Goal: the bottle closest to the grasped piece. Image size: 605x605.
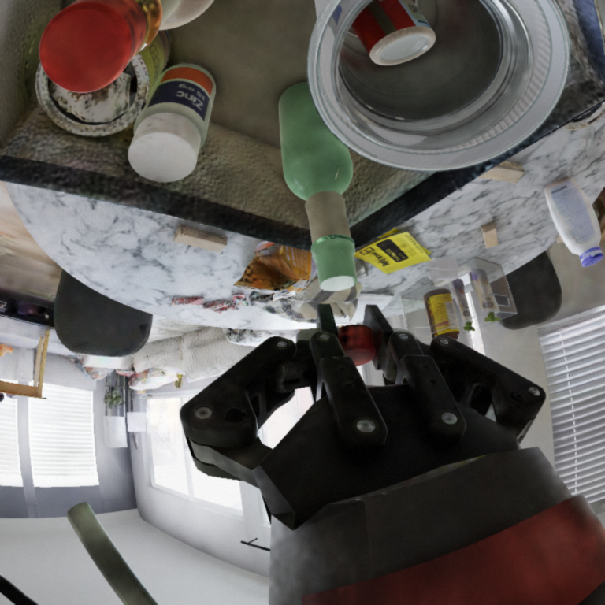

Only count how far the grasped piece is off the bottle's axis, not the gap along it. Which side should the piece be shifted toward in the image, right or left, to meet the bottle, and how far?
Left, 2.5 mm
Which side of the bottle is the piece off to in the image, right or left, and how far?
Right, 2.5 mm
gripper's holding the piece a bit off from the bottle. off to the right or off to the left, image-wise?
to the right
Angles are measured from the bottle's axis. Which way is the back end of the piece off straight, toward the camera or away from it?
Toward the camera, by 17°.
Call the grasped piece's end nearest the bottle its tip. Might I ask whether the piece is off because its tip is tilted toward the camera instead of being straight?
No
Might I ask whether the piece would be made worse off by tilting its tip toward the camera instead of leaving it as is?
No
